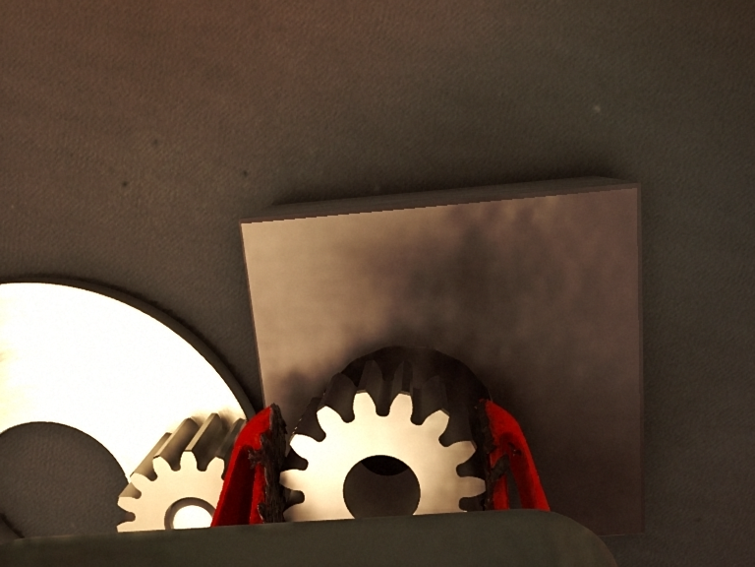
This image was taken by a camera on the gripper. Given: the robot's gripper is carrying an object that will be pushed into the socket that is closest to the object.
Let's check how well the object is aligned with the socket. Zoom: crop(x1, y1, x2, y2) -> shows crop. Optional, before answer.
crop(140, 157, 550, 567)
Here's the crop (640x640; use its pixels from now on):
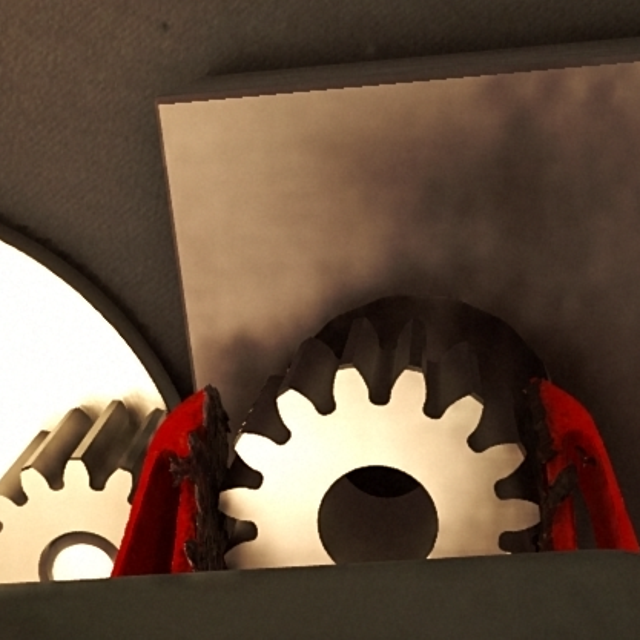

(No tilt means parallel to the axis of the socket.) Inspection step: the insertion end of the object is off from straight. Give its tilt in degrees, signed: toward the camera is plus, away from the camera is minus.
-4°

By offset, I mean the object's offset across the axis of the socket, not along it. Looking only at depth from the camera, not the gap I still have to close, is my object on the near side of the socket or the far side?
It's on the near side.
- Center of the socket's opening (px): (416, 432)
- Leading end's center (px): (386, 449)
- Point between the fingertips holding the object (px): (380, 417)
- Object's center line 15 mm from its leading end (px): (381, 490)
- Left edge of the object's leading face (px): (249, 446)
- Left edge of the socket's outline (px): (273, 429)
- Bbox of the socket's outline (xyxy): [273, 295, 560, 560]
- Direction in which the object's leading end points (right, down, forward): [0.06, -0.13, 0.99]
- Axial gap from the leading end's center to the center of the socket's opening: 8 mm
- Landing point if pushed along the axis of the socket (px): (387, 427)
